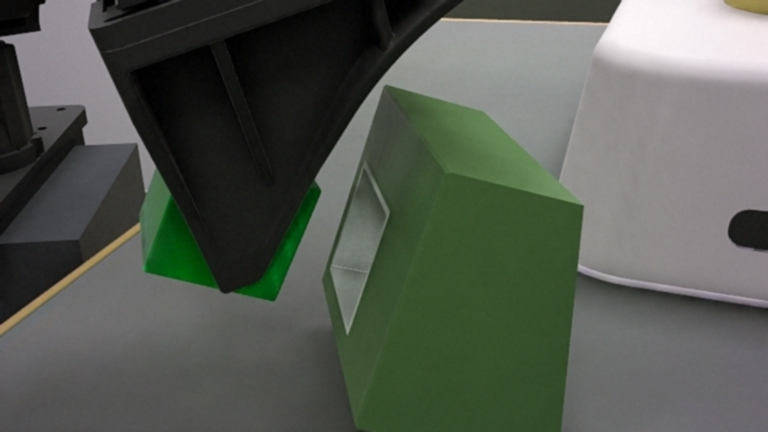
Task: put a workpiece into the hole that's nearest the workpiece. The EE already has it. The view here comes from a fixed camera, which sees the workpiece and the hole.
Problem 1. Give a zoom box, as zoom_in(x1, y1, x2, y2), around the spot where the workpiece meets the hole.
zoom_in(140, 50, 470, 380)
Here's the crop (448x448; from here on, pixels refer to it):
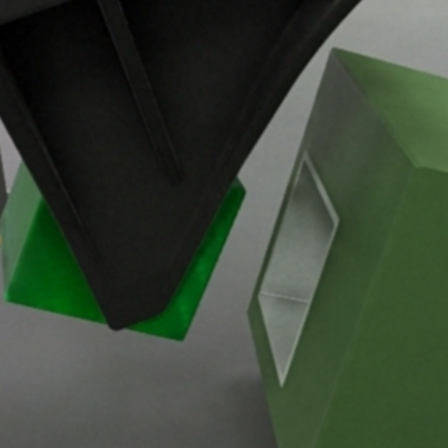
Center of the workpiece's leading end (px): x=197, y=231
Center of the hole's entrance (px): x=294, y=262
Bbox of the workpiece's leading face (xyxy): [155, 130, 248, 343]
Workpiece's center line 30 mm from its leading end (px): x=70, y=196
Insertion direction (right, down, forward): [0.94, 0.21, 0.29]
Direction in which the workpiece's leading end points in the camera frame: [0.87, 0.26, 0.43]
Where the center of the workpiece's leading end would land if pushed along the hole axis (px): x=293, y=252
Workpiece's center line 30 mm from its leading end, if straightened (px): x=65, y=203
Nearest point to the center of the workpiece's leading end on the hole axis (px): x=197, y=242
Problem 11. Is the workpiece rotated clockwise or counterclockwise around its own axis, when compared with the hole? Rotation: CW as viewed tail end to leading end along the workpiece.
Counterclockwise
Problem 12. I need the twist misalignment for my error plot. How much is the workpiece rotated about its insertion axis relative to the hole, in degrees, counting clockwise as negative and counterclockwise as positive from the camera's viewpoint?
2°
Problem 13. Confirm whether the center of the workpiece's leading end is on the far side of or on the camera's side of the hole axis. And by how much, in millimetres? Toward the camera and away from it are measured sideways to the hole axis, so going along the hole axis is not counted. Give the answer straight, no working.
Far side, 3 mm
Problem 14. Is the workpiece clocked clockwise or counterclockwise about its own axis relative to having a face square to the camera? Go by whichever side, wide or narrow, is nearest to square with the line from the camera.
Clockwise
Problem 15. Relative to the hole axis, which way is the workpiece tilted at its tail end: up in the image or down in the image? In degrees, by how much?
Up, 3 degrees
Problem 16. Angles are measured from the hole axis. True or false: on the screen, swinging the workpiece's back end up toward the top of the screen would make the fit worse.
True
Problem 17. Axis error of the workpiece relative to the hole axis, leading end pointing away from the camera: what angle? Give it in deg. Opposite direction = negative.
+9
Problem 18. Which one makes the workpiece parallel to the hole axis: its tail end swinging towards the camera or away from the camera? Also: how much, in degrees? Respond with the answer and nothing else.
Away, 9 degrees
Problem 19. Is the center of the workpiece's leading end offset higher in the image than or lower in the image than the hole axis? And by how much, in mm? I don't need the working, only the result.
Higher, 2 mm
